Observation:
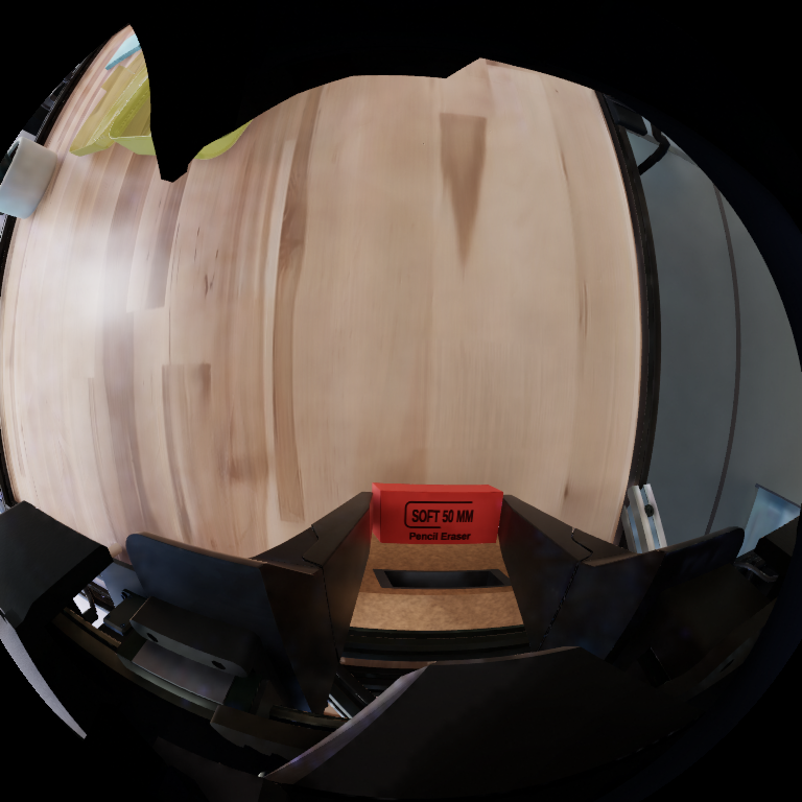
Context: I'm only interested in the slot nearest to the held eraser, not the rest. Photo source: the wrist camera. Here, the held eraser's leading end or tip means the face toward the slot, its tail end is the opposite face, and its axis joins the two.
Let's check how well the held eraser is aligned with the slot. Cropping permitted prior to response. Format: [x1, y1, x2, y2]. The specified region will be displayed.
[300, 390, 560, 650]
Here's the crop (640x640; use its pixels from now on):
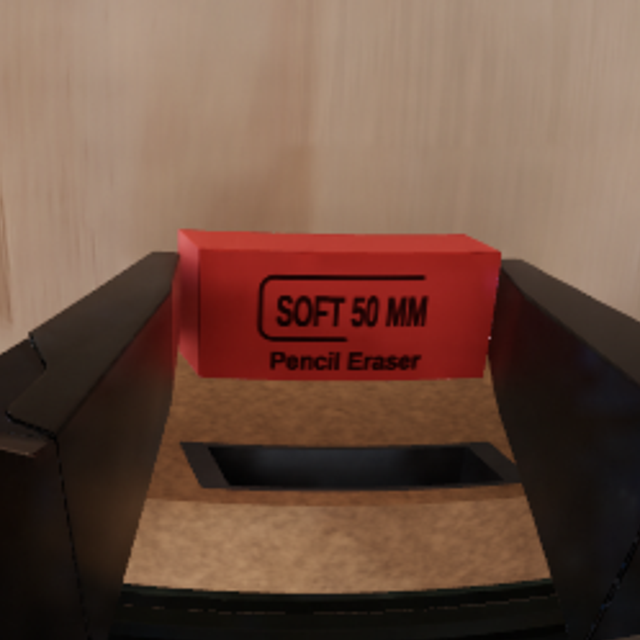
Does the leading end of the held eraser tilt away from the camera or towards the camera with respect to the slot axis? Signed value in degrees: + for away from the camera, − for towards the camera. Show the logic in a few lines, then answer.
Leading end at (329, 369)
20 mm back along its center line: (338, 243)
If it were straight, that would be at (338, 242)
The difference has a component of 1.0 px towards the camera
At about 2.7 px/mm, that's 1.0 / 2.7 = 0.4 mm
Its tail end leans asin(0.4 / 20) = 1° that way, so its leading end points away from the camera
Answer: 1
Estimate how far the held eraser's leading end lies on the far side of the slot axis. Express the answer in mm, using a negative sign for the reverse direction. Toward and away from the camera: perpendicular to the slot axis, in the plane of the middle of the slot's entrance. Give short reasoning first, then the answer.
Leading end at (329, 369), slot at (354, 468)
Gap along the axis ≈ 21.1 mm
Pushed straight in, it lands at (319, 480)
Its miss has a component of 15.4 px towards the camera
Scale that way ≈ 3.76 px/mm
Offset = 15.4 / 3.76 = 4.1 mm
Answer: -4.1
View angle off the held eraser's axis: 58 degrees
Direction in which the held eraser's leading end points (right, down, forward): [-0.03, 0.99, 0.13]
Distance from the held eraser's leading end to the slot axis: 6.6 mm
